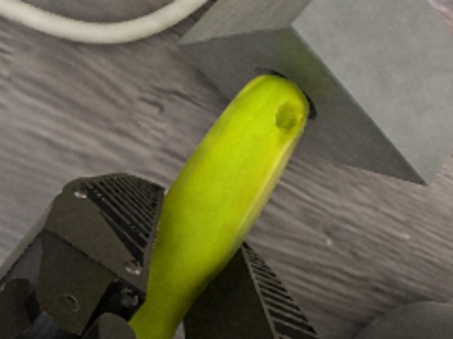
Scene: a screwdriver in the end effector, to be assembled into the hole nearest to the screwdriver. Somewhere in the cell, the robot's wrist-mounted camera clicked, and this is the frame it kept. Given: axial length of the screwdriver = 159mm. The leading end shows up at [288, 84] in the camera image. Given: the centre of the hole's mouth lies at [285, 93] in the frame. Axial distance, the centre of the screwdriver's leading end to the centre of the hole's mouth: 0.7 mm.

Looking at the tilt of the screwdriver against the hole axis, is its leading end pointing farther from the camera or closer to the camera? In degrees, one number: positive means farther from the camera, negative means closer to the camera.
-2
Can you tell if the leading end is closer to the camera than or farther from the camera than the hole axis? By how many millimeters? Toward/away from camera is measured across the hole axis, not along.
Closer, 11 mm
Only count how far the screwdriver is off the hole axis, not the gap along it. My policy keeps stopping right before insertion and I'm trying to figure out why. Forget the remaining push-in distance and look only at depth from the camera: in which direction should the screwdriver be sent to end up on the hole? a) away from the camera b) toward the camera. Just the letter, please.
a
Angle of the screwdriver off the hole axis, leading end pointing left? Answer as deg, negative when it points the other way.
6
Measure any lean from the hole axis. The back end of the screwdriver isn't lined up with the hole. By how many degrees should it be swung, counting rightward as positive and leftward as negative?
-6°
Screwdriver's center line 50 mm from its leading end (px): [201, 222]
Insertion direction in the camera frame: [0.62, -0.71, 0.33]
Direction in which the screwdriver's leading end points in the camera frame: [0.54, -0.79, 0.31]
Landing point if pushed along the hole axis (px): [289, 82]
